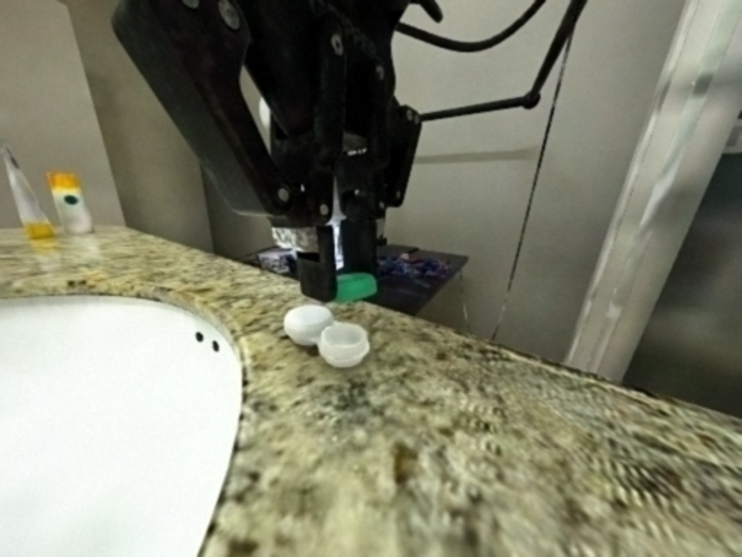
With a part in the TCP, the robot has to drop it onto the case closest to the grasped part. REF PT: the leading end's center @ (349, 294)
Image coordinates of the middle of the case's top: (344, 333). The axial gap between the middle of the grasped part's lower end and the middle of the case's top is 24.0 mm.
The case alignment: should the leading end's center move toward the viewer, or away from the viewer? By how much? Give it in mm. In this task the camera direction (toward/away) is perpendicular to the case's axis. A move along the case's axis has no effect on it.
toward, 2 mm
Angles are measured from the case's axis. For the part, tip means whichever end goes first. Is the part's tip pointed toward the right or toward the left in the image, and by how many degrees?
Toward the right, 10°
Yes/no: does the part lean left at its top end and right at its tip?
yes
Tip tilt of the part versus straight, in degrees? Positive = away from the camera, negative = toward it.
-10°
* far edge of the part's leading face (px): (349, 289)
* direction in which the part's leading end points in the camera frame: [0.14, 0.98, 0.15]
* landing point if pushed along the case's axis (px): (348, 332)
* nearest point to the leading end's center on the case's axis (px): (344, 295)
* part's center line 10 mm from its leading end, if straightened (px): (349, 277)
